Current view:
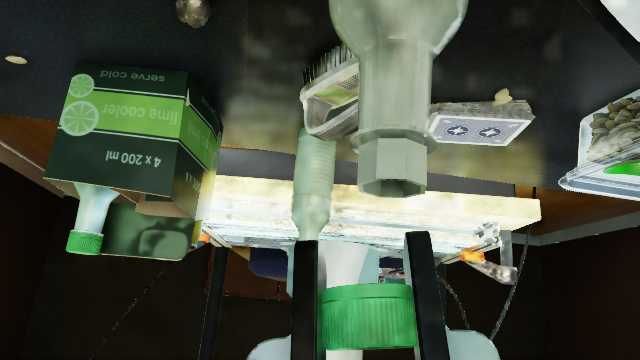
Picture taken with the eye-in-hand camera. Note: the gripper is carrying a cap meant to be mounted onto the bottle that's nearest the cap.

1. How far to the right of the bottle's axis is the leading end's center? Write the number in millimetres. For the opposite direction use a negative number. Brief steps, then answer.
Leading end at [365, 289], bottle at [391, 189]
Gap along the axis ≈ 29.2 mm
Pushed straight on, it lands at [370, 191]
Its miss has a component of 21.1 px to the left
Scale that way ≈ 3.35 px/mm
Offset = 21.1 / 3.35 = 6.3 mm
Answer: -6.3
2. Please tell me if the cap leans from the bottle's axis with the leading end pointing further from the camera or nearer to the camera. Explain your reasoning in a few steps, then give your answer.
If it were straight, the cap would be seen about 87° from end-on
It's seen about 83° from end-on
Its back end leans 87 - 83 = 4° nearer to the camera, so its leading end points further from the camera
Answer: Further
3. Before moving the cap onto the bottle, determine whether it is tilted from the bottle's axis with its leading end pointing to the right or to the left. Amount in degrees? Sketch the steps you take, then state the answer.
Leading end at [365, 289]
10 mm back along its center line: [368, 326]
If it were straight, that would be at [364, 326]
The difference has a component of 4.4 px to the right
At about 3.62 px/mm, that's 4.4 / 3.62 = 1.2 mm
Its back end leans asin(1.2 / 10) = 7° that way, so its leading end points to the left
Answer: Left, 7°
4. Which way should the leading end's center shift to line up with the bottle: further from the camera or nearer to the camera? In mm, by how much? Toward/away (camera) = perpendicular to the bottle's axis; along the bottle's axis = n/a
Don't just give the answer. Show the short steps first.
Leading end at [365, 289], bottle at [391, 189]
Gap along the axis ≈ 29.2 mm
Pushed straight on, it lands at [370, 191]
Its miss has a component of 3.7 px further from the camera
Scale that way ≈ 0.93 px/mm
Offset = 3.7 / 0.93 = 4.0 mm
Answer: Nearer, 4.0 mm
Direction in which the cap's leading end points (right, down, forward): [-0.04, -0.93, 0.37]
